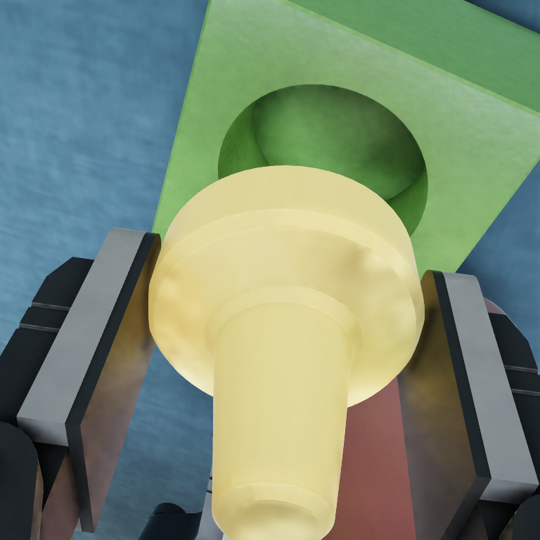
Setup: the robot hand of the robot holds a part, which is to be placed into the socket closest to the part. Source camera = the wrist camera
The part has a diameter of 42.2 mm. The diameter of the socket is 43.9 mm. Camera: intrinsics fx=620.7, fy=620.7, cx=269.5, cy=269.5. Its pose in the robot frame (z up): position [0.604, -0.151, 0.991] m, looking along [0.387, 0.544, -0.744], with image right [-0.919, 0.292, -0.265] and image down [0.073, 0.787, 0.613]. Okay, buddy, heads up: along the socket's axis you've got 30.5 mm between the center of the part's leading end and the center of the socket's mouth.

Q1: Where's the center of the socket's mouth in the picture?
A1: (319,187)

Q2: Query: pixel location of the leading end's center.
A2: (287,273)

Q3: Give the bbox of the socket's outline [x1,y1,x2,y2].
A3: [218, 84, 428, 271]

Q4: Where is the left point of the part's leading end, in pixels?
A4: (163,241)

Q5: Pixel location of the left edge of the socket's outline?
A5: (219,148)

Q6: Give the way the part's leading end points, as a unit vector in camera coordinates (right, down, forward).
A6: [0.07, -0.65, 0.76]

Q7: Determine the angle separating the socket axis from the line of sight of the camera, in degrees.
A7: 33

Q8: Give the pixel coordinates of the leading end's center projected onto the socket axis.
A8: (282,280)

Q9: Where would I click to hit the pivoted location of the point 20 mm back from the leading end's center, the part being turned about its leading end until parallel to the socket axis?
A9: (252,359)

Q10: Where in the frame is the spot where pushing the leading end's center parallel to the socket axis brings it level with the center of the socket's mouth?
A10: (323,180)

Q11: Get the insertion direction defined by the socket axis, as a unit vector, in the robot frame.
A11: [0.00, 0.00, -1.00]

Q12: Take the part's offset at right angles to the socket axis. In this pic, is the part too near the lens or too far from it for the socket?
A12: Too near

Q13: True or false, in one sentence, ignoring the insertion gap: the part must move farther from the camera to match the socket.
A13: True, it must move farther from the camera.

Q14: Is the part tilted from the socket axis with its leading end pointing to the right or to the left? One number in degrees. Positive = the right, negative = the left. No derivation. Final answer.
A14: -11

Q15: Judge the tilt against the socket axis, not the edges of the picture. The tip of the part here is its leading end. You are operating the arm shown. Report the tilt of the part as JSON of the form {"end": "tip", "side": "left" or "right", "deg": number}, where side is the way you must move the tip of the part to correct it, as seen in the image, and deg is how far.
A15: {"end": "tip", "side": "right", "deg": 11}

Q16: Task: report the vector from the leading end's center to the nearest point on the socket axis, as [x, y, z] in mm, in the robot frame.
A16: [1.3, 1.4, 0.0]

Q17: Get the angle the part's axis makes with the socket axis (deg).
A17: 11
